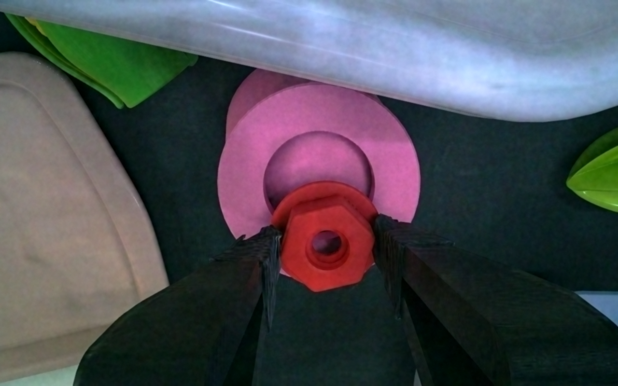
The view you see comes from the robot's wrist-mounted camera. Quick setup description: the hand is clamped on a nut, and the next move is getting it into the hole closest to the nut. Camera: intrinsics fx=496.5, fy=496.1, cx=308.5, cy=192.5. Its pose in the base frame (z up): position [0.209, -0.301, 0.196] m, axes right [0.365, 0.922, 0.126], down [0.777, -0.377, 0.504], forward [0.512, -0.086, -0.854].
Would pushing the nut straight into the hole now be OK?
No. Shift the nut 13 mm towards the camera. Then slide it straight in.
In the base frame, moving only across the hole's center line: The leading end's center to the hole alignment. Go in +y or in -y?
+y
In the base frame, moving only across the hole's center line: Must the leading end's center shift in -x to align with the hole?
Yes
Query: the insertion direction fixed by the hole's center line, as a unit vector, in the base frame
[0.31, 0.00, -0.95]
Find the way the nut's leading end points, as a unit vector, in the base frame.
[0.29, 0.01, -0.96]
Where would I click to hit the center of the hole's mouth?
(319,186)
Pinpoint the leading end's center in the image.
(325,234)
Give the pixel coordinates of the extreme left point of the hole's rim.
(263,193)
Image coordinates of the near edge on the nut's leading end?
(319,180)
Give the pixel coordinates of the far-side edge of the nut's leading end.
(331,285)
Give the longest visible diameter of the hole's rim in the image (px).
112 px
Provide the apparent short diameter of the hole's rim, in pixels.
108 px
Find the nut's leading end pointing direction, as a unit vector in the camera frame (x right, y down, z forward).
[-0.01, -0.26, 0.97]
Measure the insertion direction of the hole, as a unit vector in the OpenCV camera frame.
[-0.01, -0.24, 0.97]
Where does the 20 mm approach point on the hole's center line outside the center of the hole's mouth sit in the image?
(320,202)
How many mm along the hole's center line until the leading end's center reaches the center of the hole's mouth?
Can't tell exactly from nearly end-on: roughly 0 to 12 mm. A side view would help.
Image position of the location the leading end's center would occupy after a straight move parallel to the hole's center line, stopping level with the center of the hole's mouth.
(324,226)
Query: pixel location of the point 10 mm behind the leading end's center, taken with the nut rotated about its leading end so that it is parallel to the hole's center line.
(327,245)
